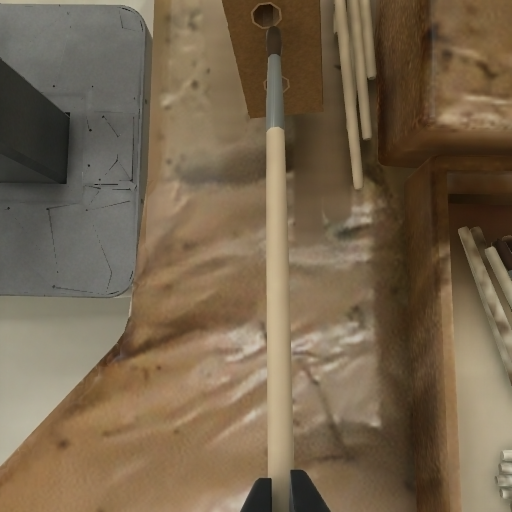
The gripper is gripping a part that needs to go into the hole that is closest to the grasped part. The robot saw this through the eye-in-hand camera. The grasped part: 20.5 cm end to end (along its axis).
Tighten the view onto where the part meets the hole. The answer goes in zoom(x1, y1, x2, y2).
zoom(220, 0, 320, 100)
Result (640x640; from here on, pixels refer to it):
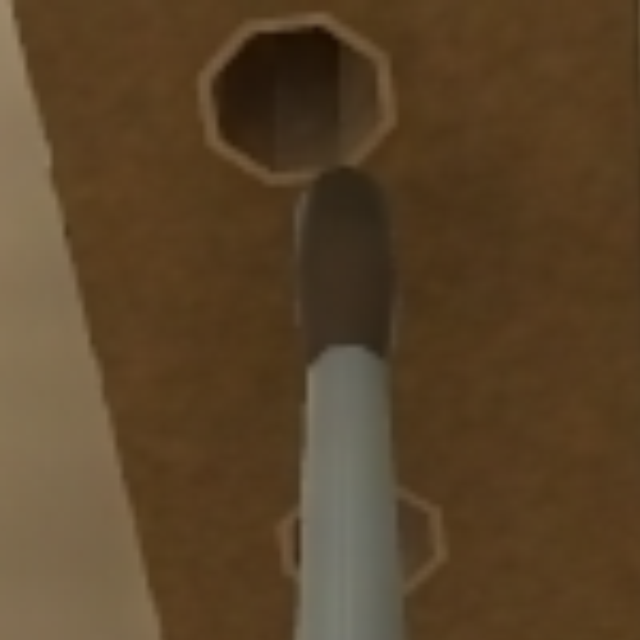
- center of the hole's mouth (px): (296, 101)
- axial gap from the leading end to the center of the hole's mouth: 9.6 mm
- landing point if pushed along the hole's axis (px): (343, 49)
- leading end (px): (344, 165)
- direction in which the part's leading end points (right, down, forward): [0.00, -0.88, 0.48]
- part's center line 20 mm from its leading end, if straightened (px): (345, 423)
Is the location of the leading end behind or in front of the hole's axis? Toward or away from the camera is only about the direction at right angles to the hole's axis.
in front
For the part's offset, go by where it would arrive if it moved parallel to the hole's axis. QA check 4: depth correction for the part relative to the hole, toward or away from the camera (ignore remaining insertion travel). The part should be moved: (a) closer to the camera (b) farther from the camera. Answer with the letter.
b
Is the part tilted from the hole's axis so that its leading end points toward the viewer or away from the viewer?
away
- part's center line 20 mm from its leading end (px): (348, 401)
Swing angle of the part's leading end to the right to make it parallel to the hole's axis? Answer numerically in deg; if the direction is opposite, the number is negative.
0
